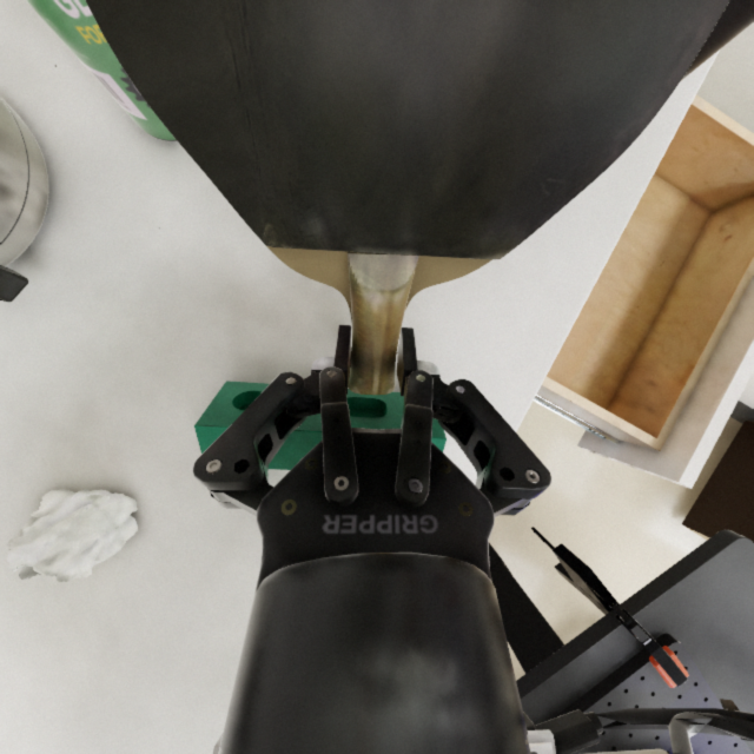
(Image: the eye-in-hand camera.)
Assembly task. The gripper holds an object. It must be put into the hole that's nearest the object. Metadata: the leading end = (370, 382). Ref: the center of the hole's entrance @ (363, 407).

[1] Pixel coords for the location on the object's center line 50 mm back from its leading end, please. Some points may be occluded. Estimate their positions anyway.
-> (376, 331)

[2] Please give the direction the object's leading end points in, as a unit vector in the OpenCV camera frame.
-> [-0.08, 0.58, 0.81]

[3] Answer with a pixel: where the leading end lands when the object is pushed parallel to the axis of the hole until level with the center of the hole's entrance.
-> (367, 406)

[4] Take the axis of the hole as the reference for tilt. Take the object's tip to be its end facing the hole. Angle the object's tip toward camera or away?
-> toward

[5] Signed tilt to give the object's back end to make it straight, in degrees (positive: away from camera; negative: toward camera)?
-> +23°

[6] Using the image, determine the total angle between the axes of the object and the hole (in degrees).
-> 23°
